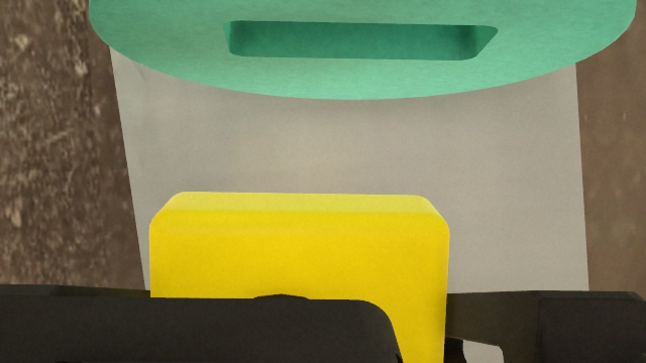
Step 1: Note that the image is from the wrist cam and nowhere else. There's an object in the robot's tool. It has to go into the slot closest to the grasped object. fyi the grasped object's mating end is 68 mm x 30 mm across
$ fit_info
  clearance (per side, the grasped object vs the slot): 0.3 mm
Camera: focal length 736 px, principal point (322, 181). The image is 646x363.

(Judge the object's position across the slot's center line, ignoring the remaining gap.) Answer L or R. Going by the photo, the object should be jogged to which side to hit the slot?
R
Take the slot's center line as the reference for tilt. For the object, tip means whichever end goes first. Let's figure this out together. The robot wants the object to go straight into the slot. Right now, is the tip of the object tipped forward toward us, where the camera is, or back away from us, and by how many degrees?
Forward toward us, 17 degrees.
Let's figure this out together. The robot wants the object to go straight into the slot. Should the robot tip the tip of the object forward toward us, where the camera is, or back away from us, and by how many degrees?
Back away from us, 17 degrees.
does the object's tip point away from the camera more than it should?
no
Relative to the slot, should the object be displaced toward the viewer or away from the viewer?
Away from the viewer
